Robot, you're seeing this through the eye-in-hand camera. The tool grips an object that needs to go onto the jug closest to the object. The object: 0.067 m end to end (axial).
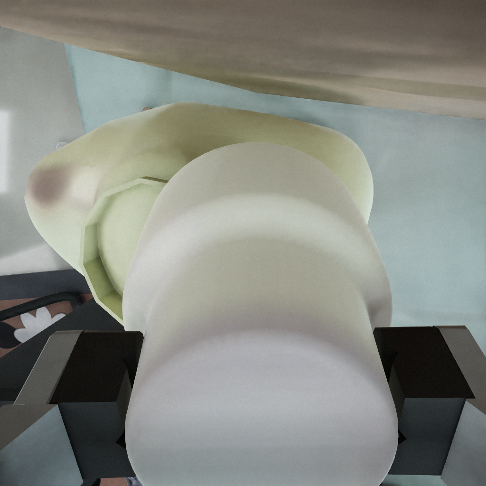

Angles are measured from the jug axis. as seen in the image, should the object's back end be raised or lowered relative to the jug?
it should be raised.

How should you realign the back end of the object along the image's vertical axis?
Tilt it up

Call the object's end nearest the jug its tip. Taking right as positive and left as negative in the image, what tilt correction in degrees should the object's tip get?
13.3°

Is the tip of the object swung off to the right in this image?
No.

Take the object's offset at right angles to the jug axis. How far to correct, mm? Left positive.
34.2 mm

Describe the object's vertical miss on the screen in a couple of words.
Too far up

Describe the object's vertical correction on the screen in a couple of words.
Move it down

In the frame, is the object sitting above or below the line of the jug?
Above
